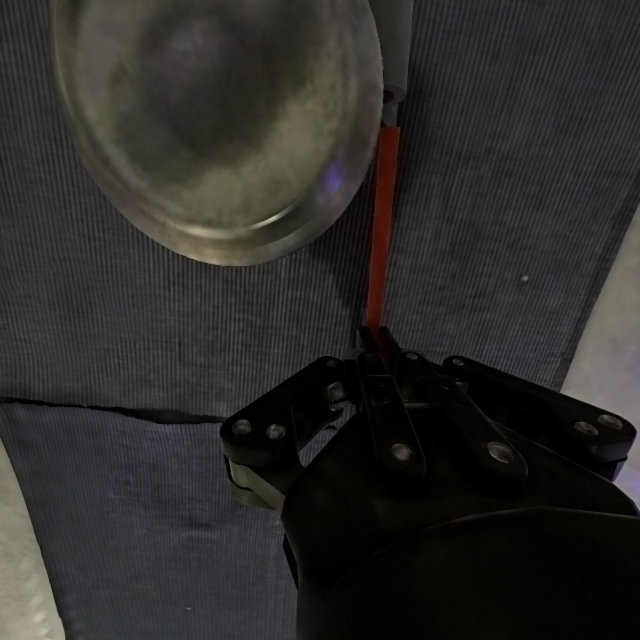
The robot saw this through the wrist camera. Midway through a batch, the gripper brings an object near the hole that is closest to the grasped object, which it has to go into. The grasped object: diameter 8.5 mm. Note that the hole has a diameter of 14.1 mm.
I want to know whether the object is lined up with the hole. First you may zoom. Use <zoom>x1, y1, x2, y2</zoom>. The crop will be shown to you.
<zoom>330, 60, 450, 180</zoom>
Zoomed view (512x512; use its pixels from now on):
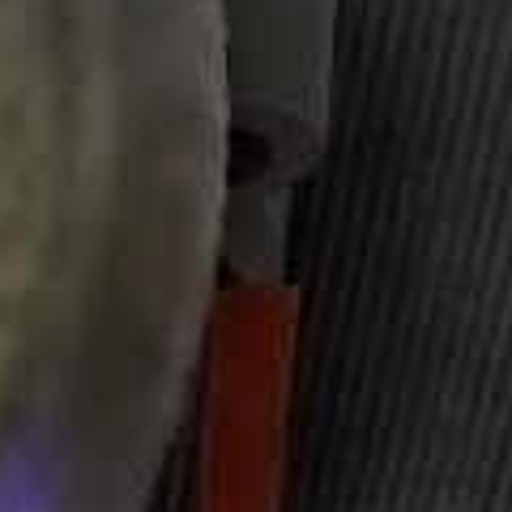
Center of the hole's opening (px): [206, 162]
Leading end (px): [257, 293]
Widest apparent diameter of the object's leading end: 82 px
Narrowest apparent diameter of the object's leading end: 18 px
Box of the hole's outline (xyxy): [137, 127, 277, 192]
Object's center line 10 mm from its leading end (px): [247, 402]
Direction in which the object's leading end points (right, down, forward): [0.00, -0.91, -0.41]
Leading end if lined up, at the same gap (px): [199, 291]
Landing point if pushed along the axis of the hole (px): [265, 164]
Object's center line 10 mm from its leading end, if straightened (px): [250, 400]

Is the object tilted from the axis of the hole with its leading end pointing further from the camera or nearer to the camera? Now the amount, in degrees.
5.9° nearer

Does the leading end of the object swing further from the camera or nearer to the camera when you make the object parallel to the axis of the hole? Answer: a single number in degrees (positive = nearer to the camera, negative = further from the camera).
-5.9

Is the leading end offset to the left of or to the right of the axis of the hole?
Right

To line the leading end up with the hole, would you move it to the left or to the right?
Left

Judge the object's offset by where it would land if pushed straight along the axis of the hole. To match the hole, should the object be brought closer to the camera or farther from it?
Closer

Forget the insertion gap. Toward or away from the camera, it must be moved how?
Toward the camera
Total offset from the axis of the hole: 6.3 mm
